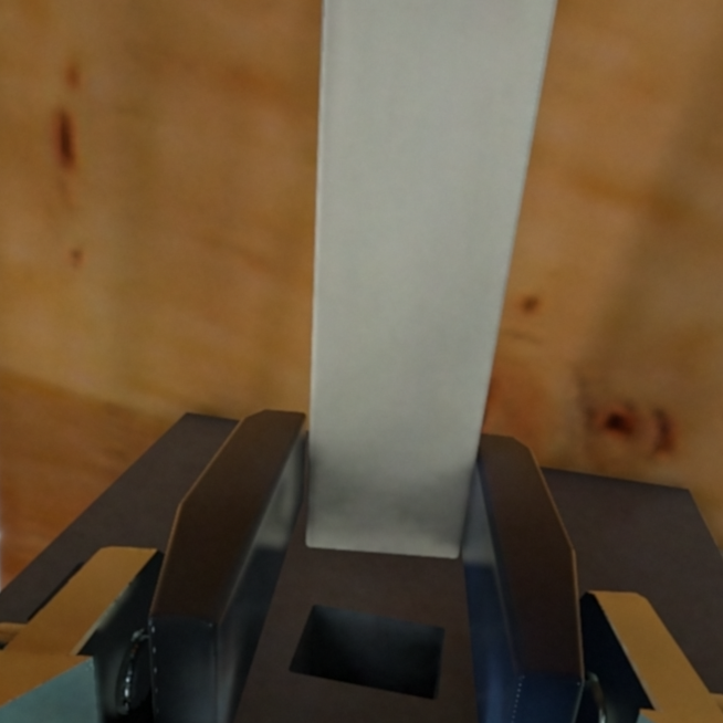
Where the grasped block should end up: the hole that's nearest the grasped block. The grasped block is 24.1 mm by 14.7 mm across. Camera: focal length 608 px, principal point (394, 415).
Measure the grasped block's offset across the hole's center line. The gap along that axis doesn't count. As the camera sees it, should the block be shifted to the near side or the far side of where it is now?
the near side
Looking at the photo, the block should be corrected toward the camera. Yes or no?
Yes
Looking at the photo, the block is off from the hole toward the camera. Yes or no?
No
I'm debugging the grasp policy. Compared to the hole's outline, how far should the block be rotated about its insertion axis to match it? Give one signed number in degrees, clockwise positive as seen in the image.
8°
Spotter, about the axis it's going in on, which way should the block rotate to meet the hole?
Clockwise
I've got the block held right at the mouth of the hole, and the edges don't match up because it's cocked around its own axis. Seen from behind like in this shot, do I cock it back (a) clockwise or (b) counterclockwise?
a
